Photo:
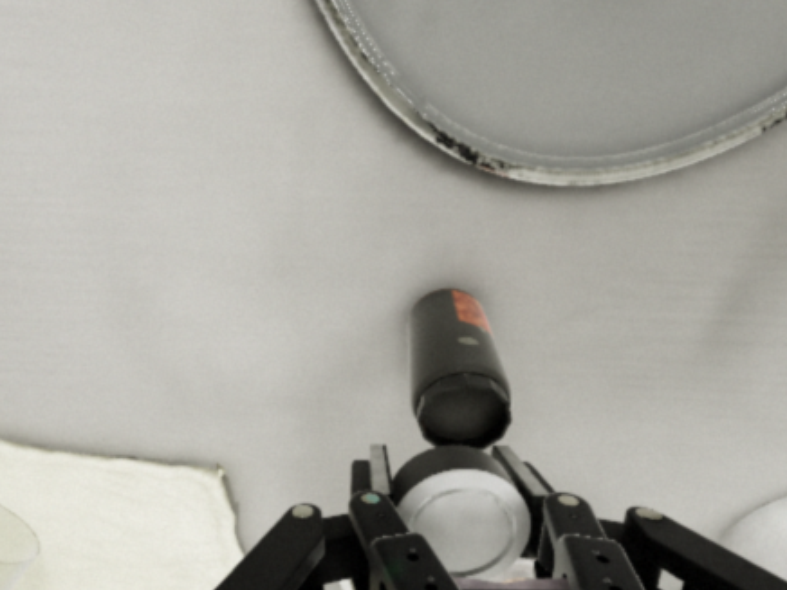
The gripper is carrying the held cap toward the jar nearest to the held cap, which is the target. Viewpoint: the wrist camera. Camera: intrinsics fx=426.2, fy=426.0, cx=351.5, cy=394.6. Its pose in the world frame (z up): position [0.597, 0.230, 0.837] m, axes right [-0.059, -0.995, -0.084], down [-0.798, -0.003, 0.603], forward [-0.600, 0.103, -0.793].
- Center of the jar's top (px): (464, 421)
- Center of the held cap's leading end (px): (448, 500)
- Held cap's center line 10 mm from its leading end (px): (455, 519)
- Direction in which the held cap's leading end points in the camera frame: [0.00, -0.35, 0.94]
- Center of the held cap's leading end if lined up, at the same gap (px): (477, 491)
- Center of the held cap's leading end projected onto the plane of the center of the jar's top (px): (440, 429)

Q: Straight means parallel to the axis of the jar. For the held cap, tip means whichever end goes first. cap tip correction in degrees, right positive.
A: 9

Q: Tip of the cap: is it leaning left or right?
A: Left.

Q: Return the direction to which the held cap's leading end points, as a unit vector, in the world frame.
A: [-0.29, 0.10, -0.95]

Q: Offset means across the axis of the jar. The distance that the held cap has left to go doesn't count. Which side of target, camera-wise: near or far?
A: Far.

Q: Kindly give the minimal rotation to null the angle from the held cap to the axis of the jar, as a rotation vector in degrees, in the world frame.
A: [-6, -17, 0]

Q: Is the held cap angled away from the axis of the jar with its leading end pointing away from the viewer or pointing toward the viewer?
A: Away

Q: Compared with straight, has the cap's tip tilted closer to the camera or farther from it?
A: Farther from the camera.

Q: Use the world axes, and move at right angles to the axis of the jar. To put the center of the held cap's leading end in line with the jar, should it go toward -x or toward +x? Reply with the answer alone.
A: +x
